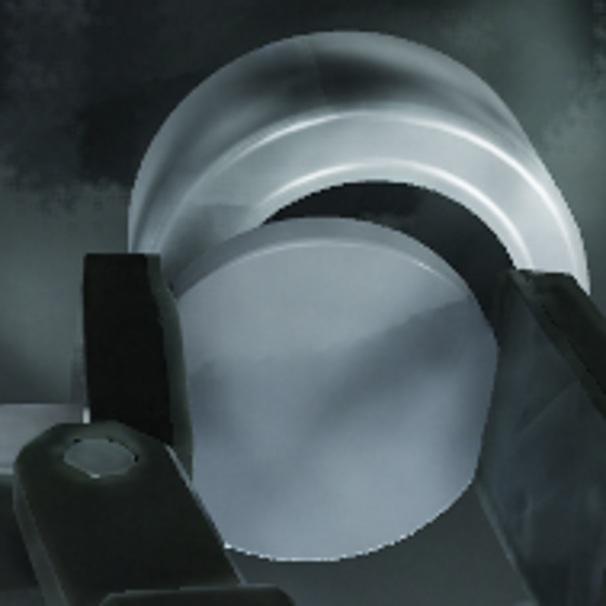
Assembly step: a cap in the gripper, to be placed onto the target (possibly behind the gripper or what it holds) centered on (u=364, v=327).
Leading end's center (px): [308, 379]
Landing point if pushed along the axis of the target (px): [299, 344]
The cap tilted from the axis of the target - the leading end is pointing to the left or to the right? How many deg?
Left, 1.8°
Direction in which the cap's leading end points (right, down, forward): [0.02, -0.42, 0.91]
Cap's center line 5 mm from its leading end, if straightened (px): [313, 403]
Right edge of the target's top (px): [530, 284]
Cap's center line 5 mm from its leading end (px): [316, 405]
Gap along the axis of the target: 7.7 mm
